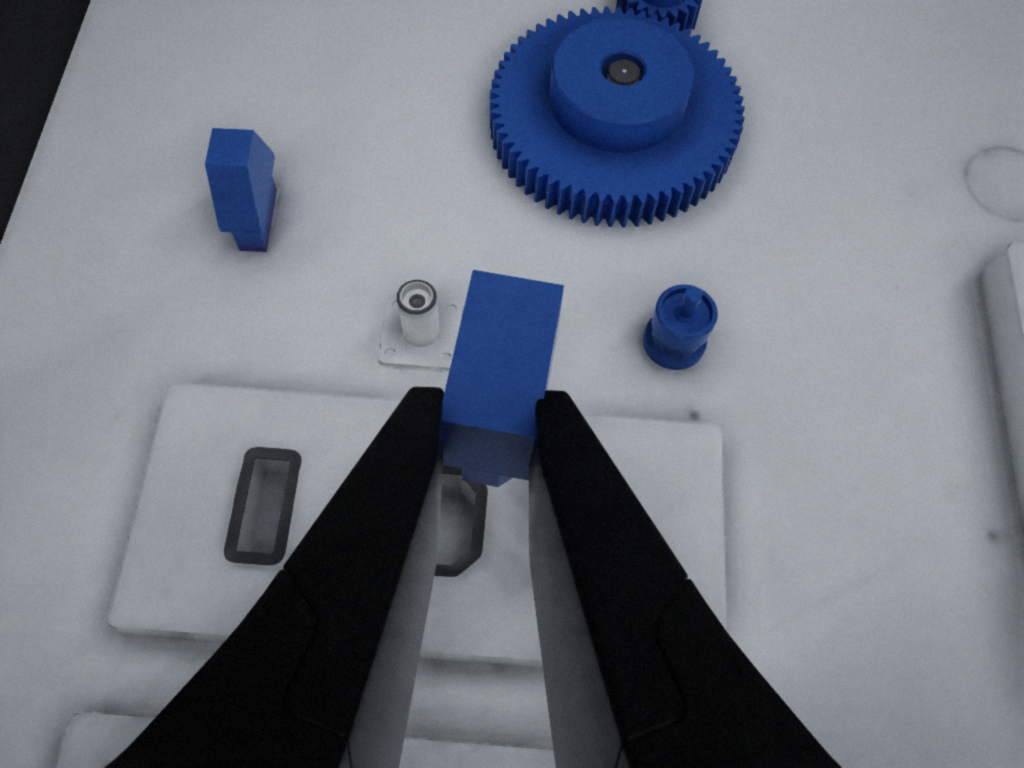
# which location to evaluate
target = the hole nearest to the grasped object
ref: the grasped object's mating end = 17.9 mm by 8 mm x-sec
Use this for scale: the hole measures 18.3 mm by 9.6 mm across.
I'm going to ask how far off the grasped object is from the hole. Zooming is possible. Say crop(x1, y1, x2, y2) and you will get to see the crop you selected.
crop(330, 310, 670, 650)
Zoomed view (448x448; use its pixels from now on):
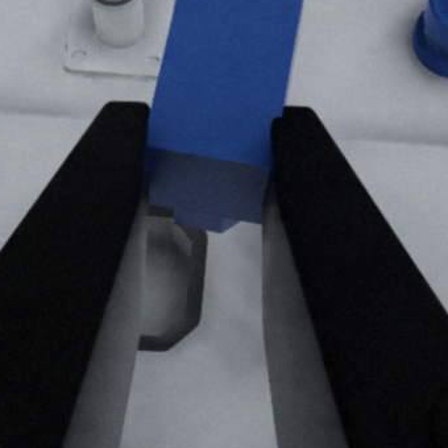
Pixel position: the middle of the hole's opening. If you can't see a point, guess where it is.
(156, 274)
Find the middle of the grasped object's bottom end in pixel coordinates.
(224, 157)
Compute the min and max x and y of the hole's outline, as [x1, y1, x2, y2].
[119, 214, 191, 335]
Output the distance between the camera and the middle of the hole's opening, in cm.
18.1 cm
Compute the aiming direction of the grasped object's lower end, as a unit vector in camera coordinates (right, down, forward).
[-0.03, 0.40, 0.92]
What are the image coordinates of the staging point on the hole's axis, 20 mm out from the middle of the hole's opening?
(150, 232)
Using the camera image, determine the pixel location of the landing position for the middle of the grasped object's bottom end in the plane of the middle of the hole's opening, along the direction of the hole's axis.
(220, 274)
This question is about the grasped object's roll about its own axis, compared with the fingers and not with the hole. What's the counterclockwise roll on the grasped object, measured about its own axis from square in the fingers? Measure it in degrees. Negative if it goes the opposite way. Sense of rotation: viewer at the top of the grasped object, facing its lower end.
-10
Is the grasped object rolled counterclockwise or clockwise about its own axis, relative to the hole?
clockwise
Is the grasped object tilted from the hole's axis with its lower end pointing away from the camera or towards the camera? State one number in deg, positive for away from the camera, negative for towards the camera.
1
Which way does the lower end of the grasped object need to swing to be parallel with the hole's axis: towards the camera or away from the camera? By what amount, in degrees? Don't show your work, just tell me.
1° towards
